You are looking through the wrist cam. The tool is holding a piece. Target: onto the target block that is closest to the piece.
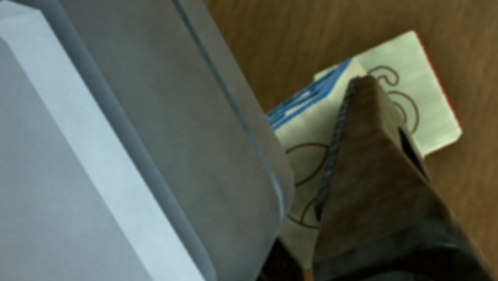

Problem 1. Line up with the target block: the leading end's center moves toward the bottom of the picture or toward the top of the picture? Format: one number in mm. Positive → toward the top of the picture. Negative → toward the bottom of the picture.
9
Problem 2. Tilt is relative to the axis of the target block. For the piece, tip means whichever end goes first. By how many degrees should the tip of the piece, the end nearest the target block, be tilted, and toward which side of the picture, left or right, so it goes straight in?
5° to the left
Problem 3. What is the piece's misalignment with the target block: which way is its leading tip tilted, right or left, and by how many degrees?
Right, 5 degrees
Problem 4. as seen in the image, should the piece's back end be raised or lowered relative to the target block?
it should be raised.
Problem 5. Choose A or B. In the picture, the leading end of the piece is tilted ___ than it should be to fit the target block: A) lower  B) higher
B
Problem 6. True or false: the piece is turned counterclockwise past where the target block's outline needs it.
True
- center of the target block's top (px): [386, 104]
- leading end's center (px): [341, 136]
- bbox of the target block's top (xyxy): [310, 28, 464, 181]
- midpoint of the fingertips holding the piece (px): [316, 122]
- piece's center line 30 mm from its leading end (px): [315, 186]
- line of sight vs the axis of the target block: 6°
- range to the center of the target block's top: 20.0 cm
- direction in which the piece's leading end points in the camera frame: [0.17, -0.28, 0.95]
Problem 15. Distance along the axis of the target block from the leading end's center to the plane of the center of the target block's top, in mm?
Can't tell exactly when looking along the axis: about 0 to 16 mm. A side view would settle it.
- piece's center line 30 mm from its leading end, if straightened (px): [325, 128]
